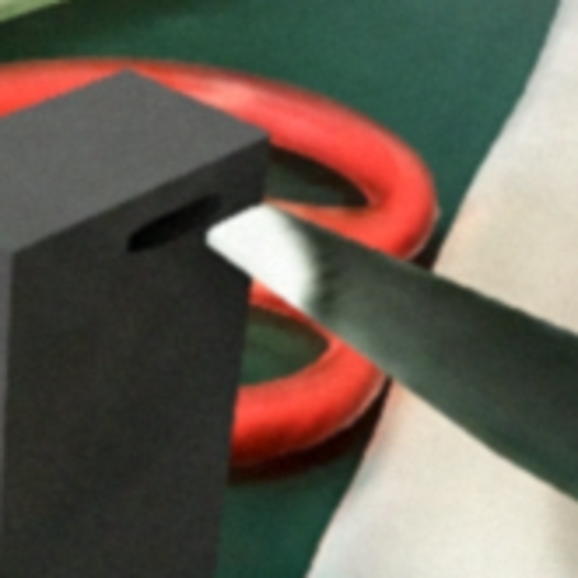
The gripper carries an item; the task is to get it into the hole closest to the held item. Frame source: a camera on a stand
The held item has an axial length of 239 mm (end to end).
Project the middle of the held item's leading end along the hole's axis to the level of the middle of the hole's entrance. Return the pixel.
[212, 210]

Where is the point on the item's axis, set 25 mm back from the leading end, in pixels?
[474, 355]

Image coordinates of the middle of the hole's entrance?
[175, 224]

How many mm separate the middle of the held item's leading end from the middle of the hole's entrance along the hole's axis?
2.7 mm

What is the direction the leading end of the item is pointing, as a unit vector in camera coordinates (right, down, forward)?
[-0.78, -0.45, 0.44]

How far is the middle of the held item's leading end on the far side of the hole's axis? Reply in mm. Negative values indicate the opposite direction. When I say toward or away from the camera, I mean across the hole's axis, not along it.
4.4

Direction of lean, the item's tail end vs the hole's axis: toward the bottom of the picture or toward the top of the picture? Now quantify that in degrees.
Down, 3.0°

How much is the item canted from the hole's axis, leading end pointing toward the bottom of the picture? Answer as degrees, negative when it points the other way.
-3.0

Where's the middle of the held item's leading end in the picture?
[236, 221]

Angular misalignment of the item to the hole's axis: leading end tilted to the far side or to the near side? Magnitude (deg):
Near side, 1.7°

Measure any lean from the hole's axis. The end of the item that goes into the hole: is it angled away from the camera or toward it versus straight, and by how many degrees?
Toward the camera, 1.7°
